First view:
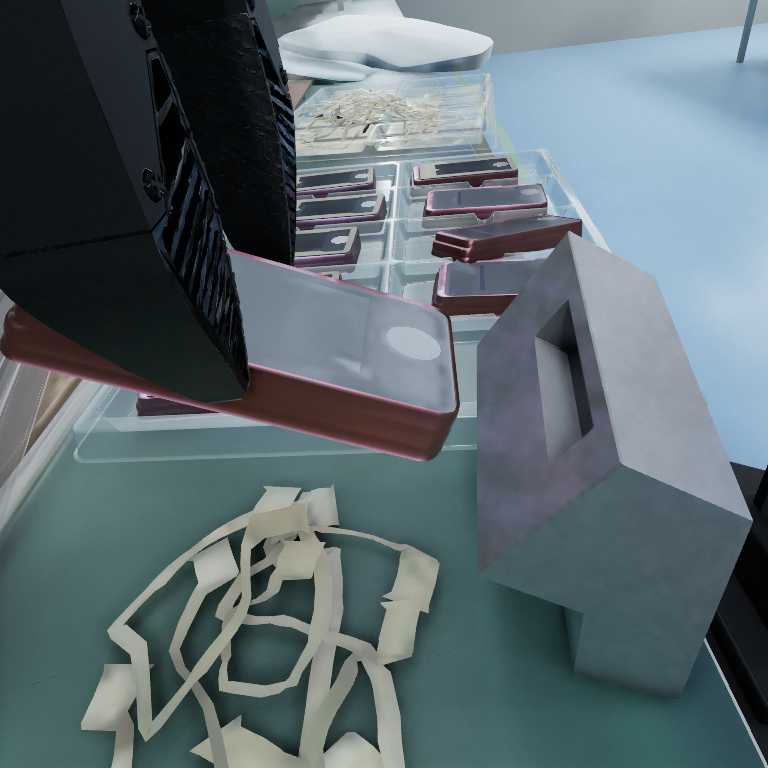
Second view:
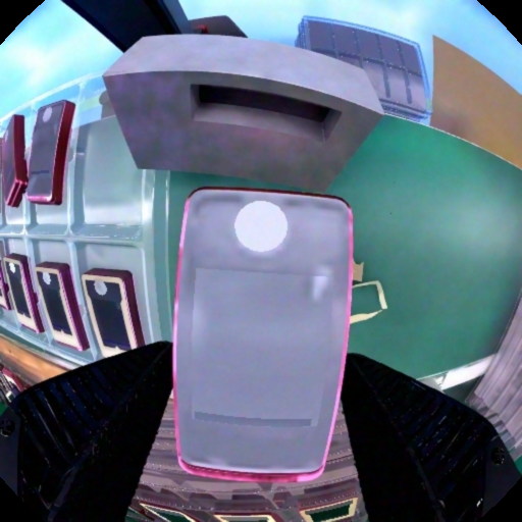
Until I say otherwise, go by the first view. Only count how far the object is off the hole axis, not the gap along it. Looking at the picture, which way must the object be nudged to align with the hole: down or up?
Up
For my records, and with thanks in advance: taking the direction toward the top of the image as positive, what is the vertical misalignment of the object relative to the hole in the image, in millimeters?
-14.4 mm
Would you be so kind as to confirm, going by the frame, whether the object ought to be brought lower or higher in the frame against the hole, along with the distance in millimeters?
Higher, 14.4 mm
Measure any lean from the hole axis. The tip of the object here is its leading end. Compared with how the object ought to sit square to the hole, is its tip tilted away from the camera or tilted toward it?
Toward it
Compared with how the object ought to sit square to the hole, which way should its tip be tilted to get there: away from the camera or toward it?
Away from the camera
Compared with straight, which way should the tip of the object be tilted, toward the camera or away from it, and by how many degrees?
Away from the camera, 4°
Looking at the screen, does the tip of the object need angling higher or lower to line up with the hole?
Lower
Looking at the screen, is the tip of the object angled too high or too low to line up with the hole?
Too high
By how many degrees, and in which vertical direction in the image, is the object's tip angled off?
9° up
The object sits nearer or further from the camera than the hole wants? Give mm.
Further, 3.0 mm.
